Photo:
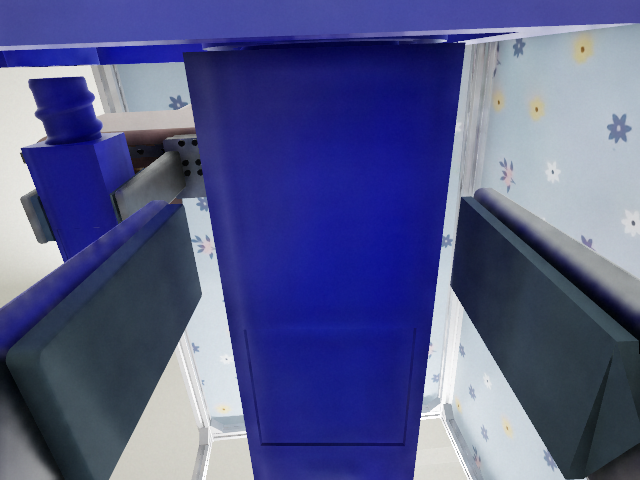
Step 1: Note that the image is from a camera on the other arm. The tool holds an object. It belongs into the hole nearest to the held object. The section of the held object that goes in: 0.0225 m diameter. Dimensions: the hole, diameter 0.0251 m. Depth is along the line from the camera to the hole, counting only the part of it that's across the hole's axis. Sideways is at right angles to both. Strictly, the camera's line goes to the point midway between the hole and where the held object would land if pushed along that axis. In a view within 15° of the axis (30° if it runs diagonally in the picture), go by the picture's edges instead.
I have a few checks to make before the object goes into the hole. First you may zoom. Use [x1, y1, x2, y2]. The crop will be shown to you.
[0, 50, 210, 260]
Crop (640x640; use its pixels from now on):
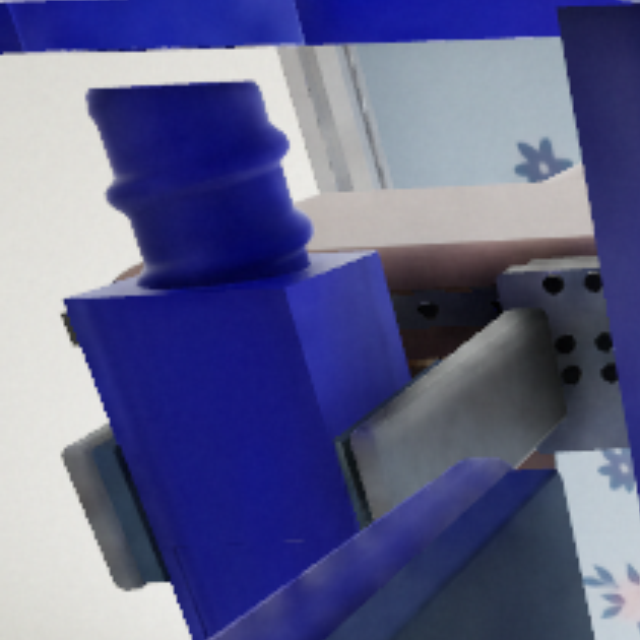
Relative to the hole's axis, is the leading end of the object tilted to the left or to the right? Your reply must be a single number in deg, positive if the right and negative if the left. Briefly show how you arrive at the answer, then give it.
Leading end at (172, 84)
50 mm back along its center line: (282, 432)
If it were straight, that would be at (278, 432)
The difference has a component of 3.7 px to the right
At about 7.35 px/mm, that's 3.7 / 7.35 = 0.5 mm
Its tail end leans asin(0.5 / 50) = 1° that way, so its leading end points to the left
=> -1
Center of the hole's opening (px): (171, 48)
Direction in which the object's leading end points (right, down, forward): [-0.04, -0.90, -0.43]
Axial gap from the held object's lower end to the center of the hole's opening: 4.5 mm
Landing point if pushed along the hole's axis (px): (161, 48)
